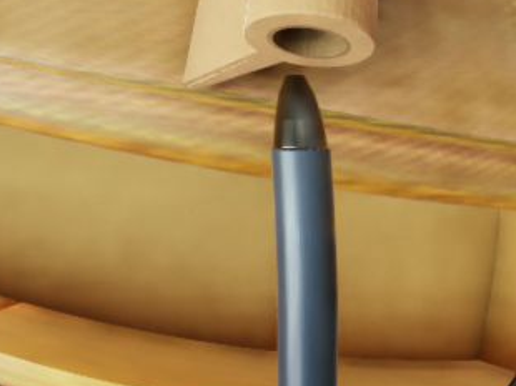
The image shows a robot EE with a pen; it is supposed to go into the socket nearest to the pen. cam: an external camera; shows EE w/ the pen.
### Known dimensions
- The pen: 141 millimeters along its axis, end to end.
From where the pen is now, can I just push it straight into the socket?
No. Swing the pen's back end 13° left and 8° closer to the camera, pivoting on its leading end. Shift the pen 1.8 mm right and 6.7 mm closer to the camera. Then guide it straight in.
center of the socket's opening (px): (308, 43)
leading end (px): (294, 74)
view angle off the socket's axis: 68°
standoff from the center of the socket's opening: 3.1 mm
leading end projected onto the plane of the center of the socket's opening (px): (296, 56)
